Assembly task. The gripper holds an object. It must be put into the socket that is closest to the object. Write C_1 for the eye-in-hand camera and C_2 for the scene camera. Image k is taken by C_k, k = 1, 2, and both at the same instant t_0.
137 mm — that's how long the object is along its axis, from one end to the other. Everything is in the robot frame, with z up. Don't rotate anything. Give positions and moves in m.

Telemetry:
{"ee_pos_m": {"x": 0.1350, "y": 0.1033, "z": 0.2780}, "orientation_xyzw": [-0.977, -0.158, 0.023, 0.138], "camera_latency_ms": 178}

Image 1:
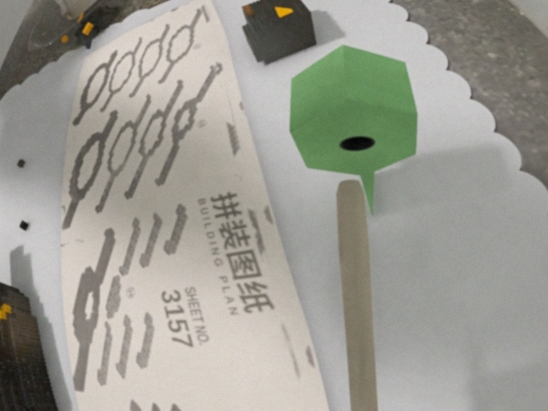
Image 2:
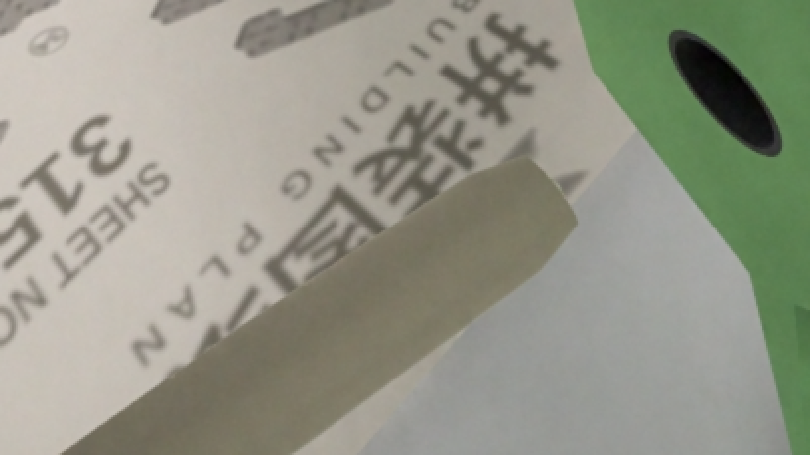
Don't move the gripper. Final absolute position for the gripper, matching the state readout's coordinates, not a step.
{"x": 0.1350, "y": 0.1033, "z": 0.2780}
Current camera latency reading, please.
178 ms
